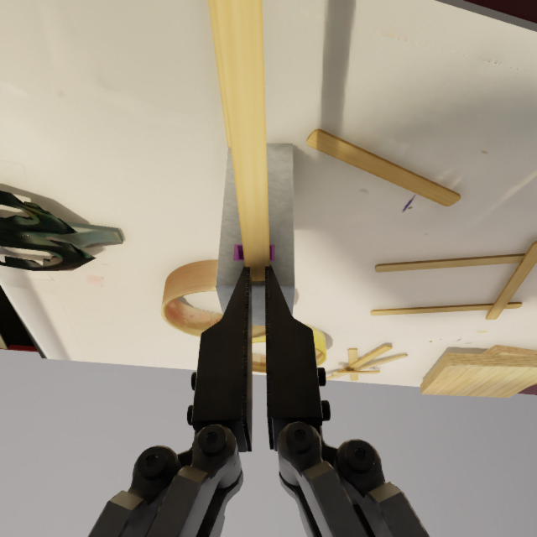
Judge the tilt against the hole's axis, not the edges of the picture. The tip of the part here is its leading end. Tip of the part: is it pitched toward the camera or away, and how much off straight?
Toward, 4°

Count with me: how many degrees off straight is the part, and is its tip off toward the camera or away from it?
4 degrees, toward the camera.

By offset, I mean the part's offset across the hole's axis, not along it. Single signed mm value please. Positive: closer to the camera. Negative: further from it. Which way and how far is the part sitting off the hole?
13.3

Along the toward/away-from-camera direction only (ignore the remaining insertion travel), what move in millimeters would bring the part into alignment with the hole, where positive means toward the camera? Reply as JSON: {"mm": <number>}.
{"mm": -13.3}

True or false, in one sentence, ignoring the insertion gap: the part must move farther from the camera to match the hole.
True, it must move farther from the camera.

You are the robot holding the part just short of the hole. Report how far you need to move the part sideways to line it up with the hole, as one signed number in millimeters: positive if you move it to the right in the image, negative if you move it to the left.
-0.8 mm
